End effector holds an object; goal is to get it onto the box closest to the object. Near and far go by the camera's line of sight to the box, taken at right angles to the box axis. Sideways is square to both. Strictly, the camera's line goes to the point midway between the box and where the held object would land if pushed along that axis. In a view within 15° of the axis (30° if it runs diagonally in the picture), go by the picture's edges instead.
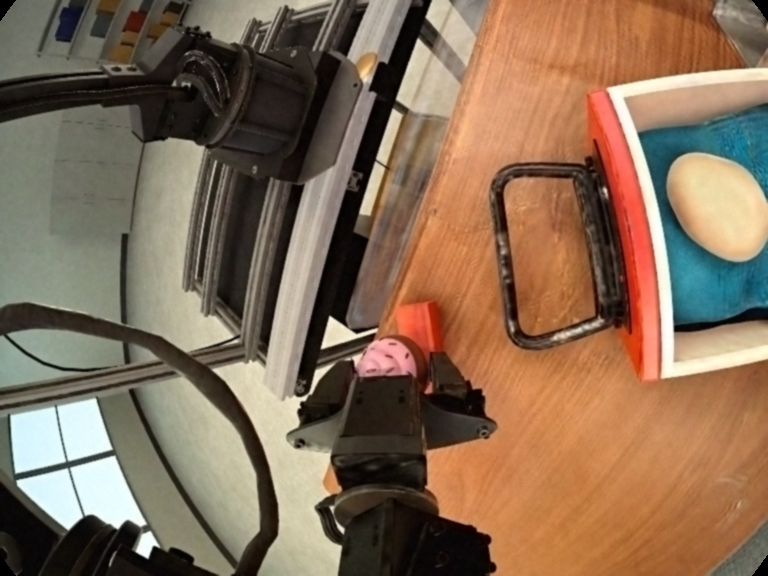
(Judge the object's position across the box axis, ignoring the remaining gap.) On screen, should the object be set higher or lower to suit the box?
higher
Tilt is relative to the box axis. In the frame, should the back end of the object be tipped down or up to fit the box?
down
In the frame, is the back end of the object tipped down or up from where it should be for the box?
up
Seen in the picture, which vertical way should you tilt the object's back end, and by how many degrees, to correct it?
Down, 20°
